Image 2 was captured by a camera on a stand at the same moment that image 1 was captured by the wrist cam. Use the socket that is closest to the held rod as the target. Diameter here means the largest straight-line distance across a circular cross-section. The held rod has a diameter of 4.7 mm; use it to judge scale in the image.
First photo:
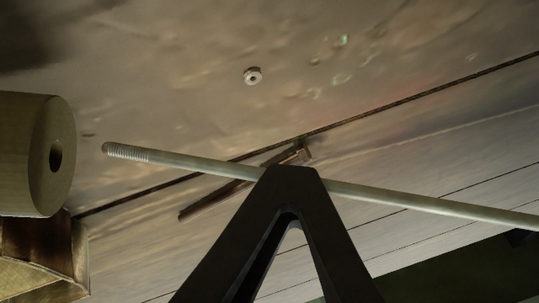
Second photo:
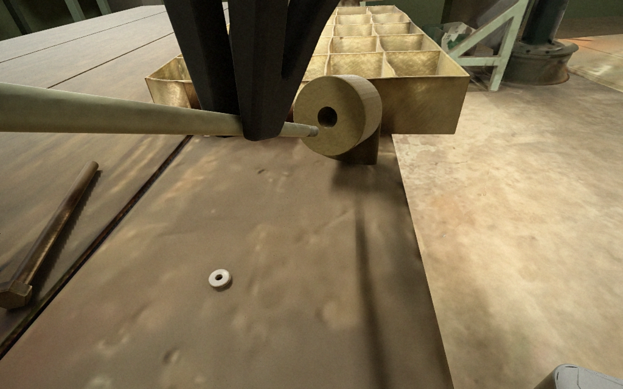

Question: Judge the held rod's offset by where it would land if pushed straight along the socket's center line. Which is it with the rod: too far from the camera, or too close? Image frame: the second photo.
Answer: Too far from the camera, 2 mm.

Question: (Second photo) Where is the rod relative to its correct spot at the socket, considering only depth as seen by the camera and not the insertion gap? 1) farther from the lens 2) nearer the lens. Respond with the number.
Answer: 1

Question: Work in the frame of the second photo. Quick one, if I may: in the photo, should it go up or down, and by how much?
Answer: Up, 4 mm

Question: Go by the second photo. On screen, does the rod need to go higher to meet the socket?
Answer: Yes

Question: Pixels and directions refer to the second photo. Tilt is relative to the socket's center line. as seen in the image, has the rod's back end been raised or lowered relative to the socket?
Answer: it's been raised.

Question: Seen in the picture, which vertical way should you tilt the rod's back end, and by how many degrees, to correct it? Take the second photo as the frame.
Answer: Down, 7°

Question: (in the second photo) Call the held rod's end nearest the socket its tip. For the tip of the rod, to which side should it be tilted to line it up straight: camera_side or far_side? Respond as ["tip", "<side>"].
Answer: ["tip", "camera_side"]
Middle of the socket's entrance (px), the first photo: (56,156)
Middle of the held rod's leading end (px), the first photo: (103,147)
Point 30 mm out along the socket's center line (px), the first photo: (155,163)
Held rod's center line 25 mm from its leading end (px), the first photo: (178,160)
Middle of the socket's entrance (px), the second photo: (327,117)
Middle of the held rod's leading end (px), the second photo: (315,131)
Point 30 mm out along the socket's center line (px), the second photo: (297,127)
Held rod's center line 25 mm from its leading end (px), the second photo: (297,130)
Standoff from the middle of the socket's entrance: 13 mm
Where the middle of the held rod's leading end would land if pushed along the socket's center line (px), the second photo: (326,127)
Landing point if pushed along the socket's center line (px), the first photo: (59,144)

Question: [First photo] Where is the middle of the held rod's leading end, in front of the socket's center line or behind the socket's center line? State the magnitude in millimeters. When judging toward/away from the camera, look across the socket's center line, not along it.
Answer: 2 mm behind
